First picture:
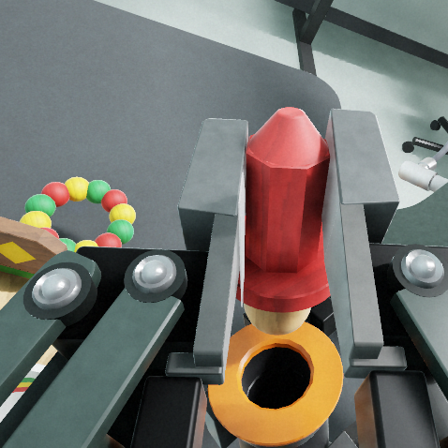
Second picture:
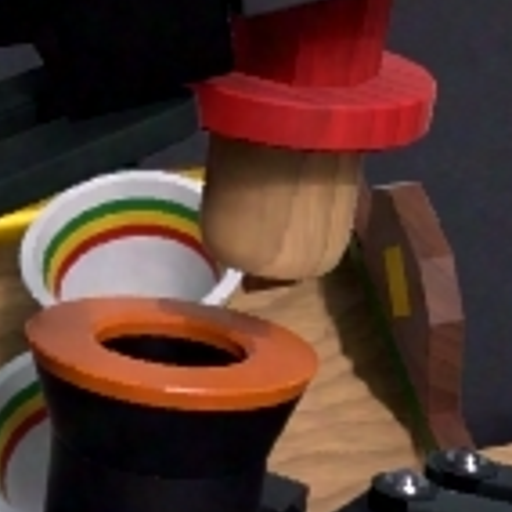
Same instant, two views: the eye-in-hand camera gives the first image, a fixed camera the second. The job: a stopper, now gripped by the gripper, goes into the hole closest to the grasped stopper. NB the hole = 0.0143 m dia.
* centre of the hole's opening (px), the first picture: x=275, y=371
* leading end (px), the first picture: x=277, y=310
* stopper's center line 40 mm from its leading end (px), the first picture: x=288, y=143
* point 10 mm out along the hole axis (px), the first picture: x=270, y=340
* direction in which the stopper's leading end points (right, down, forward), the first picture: [-0.07, 0.84, 0.54]
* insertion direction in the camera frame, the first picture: [0.06, 0.85, 0.52]
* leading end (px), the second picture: x=269, y=253
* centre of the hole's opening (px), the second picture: x=171, y=338
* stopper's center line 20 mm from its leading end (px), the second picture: x=301, y=42
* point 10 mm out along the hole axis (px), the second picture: x=184, y=236
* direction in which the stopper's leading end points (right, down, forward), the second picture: [-0.07, 0.90, 0.43]
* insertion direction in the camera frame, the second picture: [-0.08, 0.95, 0.30]
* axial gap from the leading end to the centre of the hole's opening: 8.9 mm
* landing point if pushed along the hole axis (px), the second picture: x=256, y=344
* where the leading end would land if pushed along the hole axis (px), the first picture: x=280, y=337

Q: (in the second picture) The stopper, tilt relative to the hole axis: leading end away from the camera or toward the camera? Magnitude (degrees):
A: away, 8 degrees

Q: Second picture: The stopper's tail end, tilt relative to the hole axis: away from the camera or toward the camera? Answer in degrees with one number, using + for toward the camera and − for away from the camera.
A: 8

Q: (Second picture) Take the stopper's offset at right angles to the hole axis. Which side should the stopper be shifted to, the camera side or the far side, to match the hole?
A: The camera side, 1.7 mm.

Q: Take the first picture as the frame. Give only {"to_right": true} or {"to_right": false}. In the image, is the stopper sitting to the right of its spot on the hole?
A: {"to_right": true}

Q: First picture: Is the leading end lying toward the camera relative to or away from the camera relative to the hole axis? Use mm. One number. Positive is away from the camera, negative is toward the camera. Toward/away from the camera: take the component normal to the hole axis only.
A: 7.9

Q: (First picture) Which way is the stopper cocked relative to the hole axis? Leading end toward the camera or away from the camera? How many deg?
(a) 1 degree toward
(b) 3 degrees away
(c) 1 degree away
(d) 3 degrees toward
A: b

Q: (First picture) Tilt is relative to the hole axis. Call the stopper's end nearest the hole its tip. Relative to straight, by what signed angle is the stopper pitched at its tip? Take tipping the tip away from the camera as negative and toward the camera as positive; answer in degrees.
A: -3°
